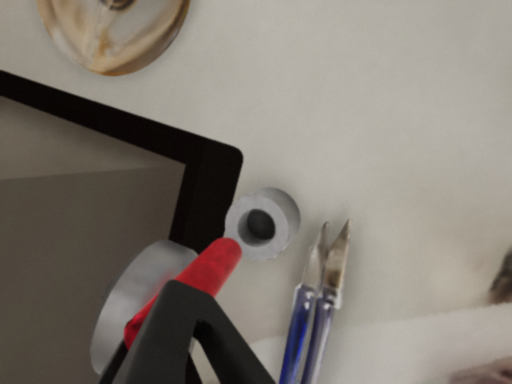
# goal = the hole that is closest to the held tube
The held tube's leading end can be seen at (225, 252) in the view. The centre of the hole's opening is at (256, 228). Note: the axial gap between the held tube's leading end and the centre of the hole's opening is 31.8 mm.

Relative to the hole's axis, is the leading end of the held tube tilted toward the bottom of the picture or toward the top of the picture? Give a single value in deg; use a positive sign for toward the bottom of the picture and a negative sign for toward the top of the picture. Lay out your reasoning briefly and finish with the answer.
Leading end at (225, 252)
20 mm back along its center line: (206, 275)
If it were straight, that would be at (201, 270)
The difference has a component of 3.9 px toward the bottom of the picture
At about 2.83 px/mm, that's 3.9 / 2.83 = 1.4 mm
Its tail end leans asin(1.4 / 20) = 4° that way, so its leading end points toward the top of the picture
Answer: -4
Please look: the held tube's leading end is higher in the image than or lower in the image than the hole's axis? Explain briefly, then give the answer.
Leading end at (225, 252), hole at (256, 228)
Gap along the axis ≈ 31.8 mm
Pushed straight in, it lands at (254, 231)
Its miss has a component of 3.6 px toward the bottom of the picture
Scale that way ≈ 2.16 px/mm
Offset = 3.6 / 2.16 = 1.7 mm
Answer: lower
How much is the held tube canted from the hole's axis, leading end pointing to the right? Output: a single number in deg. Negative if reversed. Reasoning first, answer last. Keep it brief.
Leading end at (225, 252)
20 mm back along its center line: (206, 275)
If it were straight, that would be at (201, 270)
The difference has a component of 4.7 px to the right
At about 2.71 px/mm, that's 4.7 / 2.71 = 1.7 mm
Its tail end leans asin(1.7 / 20) = 5° that way, so its leading end points to the left
Answer: -5
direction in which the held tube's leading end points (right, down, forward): [0.25, -0.24, 0.94]
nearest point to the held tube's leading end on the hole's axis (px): (227, 248)
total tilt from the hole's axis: 6 degrees
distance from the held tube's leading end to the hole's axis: 1.9 mm
